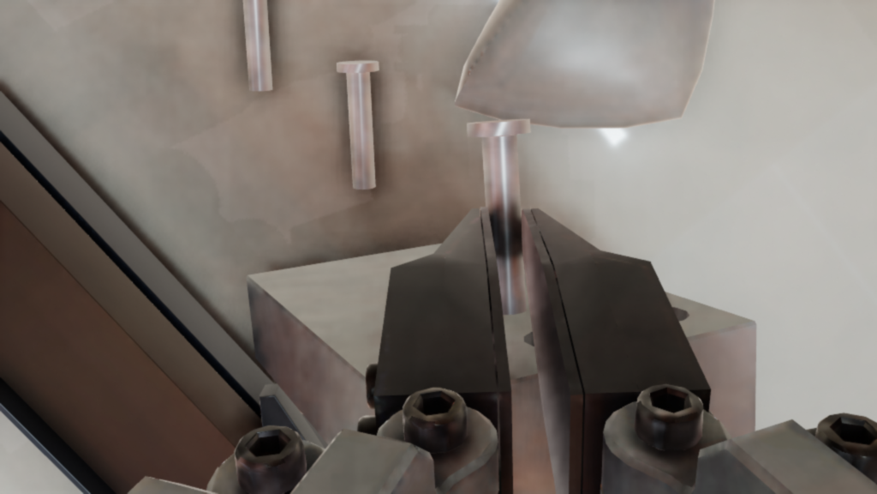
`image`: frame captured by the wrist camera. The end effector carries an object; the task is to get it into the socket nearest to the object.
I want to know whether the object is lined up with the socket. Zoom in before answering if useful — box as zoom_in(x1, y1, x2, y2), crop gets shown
zoom_in(340, 100, 650, 410)
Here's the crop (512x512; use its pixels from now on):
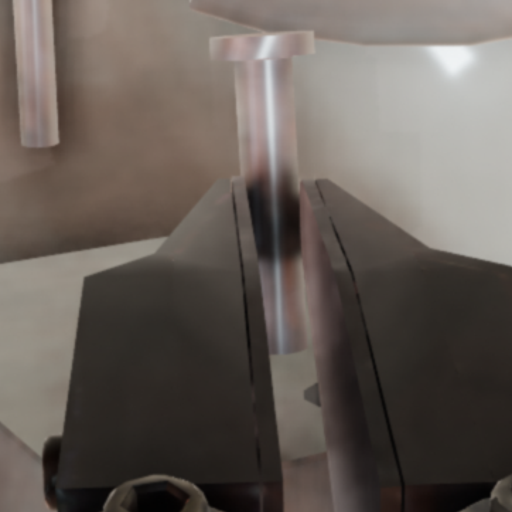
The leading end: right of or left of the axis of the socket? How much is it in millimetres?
Left, 7.0 mm
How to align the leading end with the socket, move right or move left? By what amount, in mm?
Right, 7.0 mm
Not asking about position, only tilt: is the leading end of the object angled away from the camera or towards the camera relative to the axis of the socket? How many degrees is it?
Towards, 3 degrees
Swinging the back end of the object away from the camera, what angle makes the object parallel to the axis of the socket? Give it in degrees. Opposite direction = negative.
-3
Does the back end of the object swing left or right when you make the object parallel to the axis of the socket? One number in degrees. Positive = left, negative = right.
0
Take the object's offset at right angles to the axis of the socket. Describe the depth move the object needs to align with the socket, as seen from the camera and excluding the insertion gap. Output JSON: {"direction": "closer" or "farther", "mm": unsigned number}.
{"direction": "closer", "mm": 1.8}
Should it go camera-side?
Yes.
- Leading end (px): (279, 347)
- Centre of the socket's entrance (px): (354, 393)
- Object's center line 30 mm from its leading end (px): (261, 34)
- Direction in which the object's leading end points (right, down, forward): [0.07, 0.98, 0.17]
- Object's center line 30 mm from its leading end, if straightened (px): (263, 35)
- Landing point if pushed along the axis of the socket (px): (281, 389)
